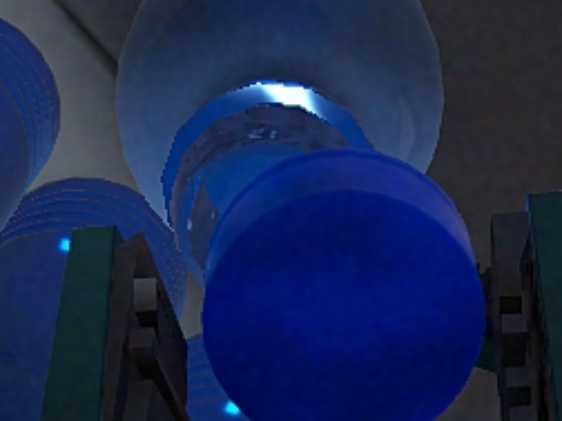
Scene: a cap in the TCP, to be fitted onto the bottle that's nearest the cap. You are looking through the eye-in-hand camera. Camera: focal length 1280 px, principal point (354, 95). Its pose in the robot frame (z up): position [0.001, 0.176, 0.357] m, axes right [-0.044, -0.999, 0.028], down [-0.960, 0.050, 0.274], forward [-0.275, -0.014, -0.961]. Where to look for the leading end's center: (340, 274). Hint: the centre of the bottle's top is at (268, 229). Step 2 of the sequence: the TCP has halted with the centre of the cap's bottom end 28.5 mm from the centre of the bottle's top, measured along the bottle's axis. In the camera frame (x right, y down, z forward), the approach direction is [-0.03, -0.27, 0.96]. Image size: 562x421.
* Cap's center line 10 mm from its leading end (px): (343, 315)
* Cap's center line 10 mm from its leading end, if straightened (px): (341, 315)
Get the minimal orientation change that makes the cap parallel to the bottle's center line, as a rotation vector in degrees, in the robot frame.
[-1, 0, 0]
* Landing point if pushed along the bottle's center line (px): (336, 185)
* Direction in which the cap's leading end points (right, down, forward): [-0.04, -0.28, 0.96]
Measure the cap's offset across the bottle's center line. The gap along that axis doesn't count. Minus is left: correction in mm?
-9 mm
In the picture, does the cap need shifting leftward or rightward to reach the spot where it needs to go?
It needs shifting leftward.
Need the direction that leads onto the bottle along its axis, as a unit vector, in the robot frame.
[0.00, 0.00, -1.00]
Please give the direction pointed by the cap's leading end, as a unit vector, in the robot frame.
[0.00, 0.02, -1.00]
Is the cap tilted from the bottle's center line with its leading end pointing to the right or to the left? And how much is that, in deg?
Left, 1 deg
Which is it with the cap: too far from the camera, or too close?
Too close to the camera, 6 mm.
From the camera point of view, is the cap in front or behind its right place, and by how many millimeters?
In front, 6 mm
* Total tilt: 1 deg
